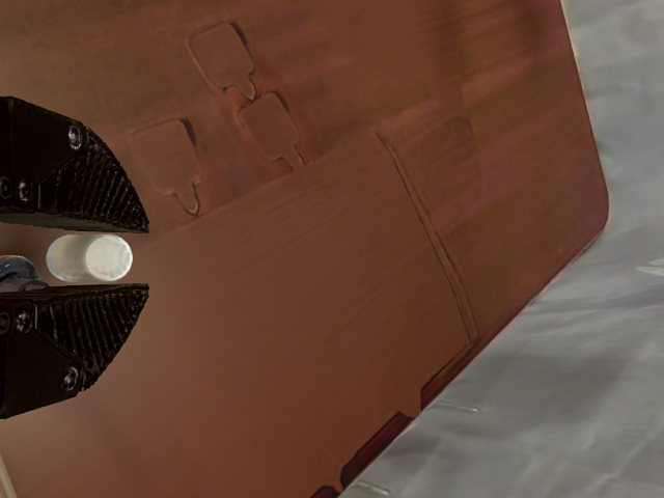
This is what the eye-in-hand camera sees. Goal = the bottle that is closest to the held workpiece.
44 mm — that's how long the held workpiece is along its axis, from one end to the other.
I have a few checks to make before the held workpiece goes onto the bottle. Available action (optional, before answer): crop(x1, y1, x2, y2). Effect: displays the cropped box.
crop(0, 170, 160, 330)
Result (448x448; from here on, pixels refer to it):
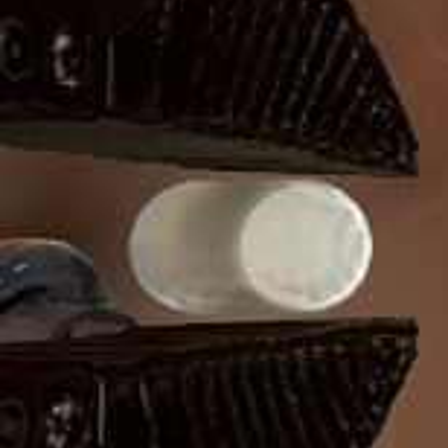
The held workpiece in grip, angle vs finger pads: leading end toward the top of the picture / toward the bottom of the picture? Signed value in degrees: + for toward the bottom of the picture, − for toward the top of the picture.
0
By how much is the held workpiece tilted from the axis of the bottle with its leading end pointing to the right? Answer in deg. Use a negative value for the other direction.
0
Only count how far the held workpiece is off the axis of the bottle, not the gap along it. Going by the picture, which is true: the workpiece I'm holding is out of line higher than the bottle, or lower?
higher
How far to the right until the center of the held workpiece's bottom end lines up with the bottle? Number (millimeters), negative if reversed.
-9
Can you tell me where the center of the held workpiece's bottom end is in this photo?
[201, 246]
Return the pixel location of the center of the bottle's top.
[98, 354]
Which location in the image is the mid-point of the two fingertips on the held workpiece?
[319, 246]
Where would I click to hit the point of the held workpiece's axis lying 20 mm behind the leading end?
[244, 246]
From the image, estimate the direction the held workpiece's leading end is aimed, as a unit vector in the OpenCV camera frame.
[-0.63, 0.01, 0.78]
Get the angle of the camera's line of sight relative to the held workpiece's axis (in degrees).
14
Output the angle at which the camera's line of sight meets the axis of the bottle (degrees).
12
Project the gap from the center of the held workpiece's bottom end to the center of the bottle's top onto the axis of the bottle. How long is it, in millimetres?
Unclear when looking along the axis: about 12 to 37 mm. A side view would settle it.
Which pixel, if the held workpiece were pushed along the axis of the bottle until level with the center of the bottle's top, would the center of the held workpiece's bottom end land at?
[168, 247]
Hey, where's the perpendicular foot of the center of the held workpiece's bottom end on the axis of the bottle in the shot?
[127, 360]
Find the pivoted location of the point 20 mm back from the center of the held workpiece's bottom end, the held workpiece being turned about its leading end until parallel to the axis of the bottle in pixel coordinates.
[245, 245]
